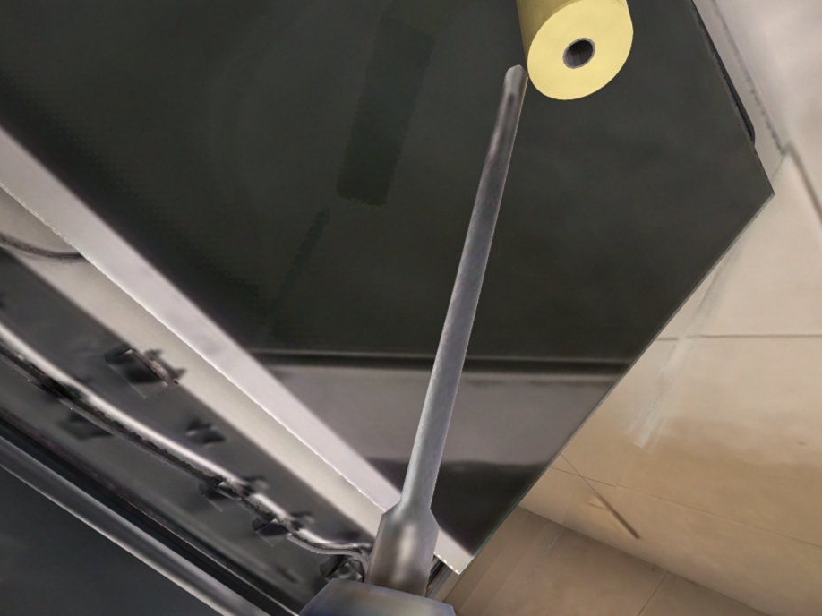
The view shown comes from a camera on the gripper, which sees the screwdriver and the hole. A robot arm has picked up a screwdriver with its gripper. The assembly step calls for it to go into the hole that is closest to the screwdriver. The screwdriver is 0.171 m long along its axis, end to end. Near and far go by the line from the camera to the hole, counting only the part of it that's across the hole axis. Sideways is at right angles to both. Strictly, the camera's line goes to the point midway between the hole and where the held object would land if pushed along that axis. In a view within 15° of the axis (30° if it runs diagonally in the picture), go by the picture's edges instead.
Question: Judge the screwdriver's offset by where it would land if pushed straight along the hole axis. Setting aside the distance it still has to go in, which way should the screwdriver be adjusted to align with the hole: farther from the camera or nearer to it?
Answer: Farther

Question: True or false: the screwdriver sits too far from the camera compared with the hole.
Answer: False

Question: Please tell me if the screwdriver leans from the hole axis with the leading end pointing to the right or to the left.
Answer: right

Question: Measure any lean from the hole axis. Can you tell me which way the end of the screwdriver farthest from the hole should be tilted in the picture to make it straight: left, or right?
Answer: Right

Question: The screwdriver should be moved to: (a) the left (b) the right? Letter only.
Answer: b

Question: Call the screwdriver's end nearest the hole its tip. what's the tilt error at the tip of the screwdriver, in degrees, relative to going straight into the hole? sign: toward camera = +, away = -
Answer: -6°

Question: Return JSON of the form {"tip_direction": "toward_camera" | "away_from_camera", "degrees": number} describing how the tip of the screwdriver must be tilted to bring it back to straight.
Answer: {"tip_direction": "toward_camera", "degrees": 6}

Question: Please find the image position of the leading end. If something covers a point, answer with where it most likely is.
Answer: (519, 65)

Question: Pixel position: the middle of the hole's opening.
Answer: (578, 53)

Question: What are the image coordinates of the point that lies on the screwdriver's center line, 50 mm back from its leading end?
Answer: (462, 322)

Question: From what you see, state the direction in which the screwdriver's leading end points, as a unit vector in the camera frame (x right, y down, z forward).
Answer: [0.20, -0.92, 0.34]

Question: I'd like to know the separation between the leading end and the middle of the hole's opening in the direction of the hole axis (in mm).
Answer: 5.2 mm

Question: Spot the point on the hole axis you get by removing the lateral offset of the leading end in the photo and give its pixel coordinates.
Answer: (583, 75)

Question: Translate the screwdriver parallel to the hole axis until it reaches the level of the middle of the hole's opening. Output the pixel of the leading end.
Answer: (515, 43)
